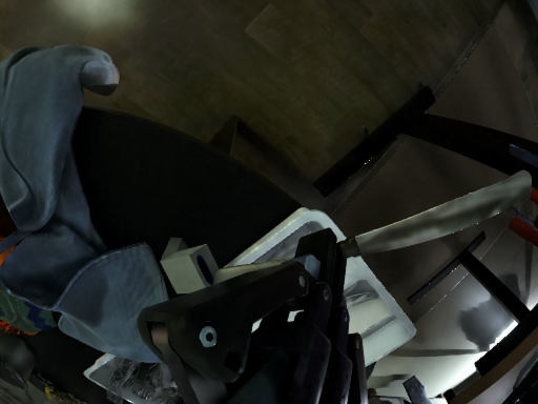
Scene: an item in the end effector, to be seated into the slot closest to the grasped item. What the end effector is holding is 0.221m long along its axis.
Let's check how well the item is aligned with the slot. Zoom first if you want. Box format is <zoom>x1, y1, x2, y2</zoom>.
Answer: <zoom>160, 240, 270, 350</zoom>
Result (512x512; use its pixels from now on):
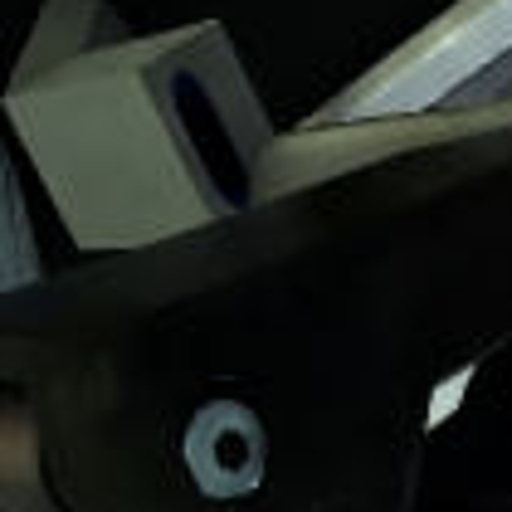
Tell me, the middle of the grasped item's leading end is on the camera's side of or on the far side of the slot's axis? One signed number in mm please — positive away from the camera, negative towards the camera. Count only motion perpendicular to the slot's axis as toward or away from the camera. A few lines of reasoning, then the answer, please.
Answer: Leading end at [263, 197], slot at [211, 140]
Gap along the axis ≈ 5.4 mm
Pushed straight in, it lands at [244, 199]
Its miss has a component of 25.2 px away from the camera
Scale that way ≈ 4.49 px/mm
Offset = 25.2 / 4.49 = 5.6 mm
=> 5.6
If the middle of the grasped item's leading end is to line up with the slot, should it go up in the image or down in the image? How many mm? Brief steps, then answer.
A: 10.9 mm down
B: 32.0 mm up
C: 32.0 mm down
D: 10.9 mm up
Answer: Leading end at [263, 197], slot at [211, 140]
Gap along the axis ≈ 5.4 mm
Pushed straight in, it lands at [244, 199]
Its miss has a component of 61.7 px down in the image
Scale that way ≈ 5.66 px/mm
Offset = 61.7 / 5.66 = 10.9 mm
=> D
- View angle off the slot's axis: 37 degrees
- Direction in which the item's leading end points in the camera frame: [-0.77, 0.34, 0.54]
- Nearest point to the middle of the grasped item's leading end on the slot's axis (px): [230, 138]
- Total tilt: 5 degrees
